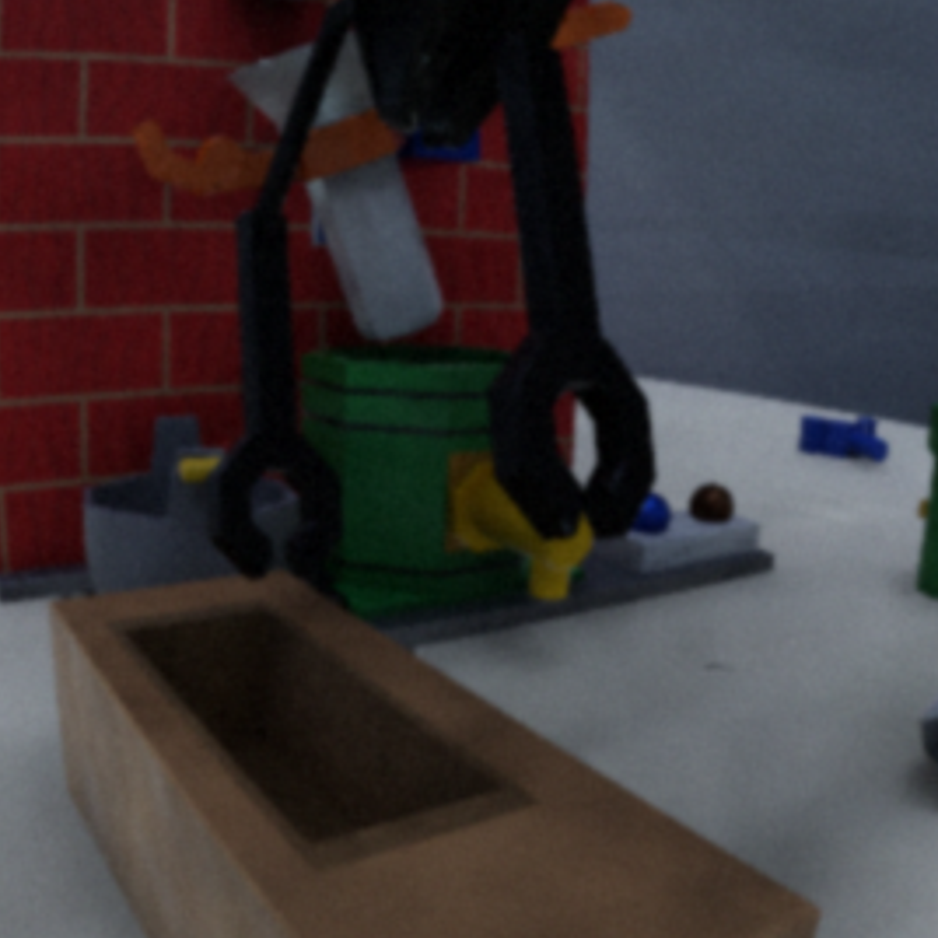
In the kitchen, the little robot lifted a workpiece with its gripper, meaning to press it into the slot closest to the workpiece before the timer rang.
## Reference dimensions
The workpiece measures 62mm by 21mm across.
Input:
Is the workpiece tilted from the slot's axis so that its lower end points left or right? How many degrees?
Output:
Right, 5 degrees
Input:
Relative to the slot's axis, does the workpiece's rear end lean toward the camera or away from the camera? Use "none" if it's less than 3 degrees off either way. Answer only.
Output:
Away
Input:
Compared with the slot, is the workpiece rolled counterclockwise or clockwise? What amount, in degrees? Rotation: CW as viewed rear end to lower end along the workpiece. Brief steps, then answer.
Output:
Across its lower end, its midline runs from [367, 563] to [441, 561]
Matched to the slot, that would run from [363, 564] to [445, 560]
So it's rolled about 8° counterclockwise
So: Counterclockwise, 8 degrees
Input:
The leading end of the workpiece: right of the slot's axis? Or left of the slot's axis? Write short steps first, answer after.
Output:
Lower end at [405, 562], slot at [280, 699]
Gap along the axis ≈ 19.6 mm
Pushed straight in, it lands at [400, 707]
Its miss has a component of 120.2 px right
Scale that way ≈ 7.73 px/mm
Offset = 120.2 / 7.73 = 15.5 mm
So: Right
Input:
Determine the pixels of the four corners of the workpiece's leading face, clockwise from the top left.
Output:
[238, 581], [563, 537], [637, 535], [305, 578]
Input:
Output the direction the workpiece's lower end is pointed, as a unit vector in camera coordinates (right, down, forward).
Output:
[0.07, 0.99, -0.09]
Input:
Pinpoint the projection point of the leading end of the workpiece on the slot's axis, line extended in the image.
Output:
[279, 555]
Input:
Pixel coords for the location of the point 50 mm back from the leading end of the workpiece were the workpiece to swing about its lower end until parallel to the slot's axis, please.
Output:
[418, 144]
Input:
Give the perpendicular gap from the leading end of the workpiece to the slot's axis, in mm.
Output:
15.7 mm
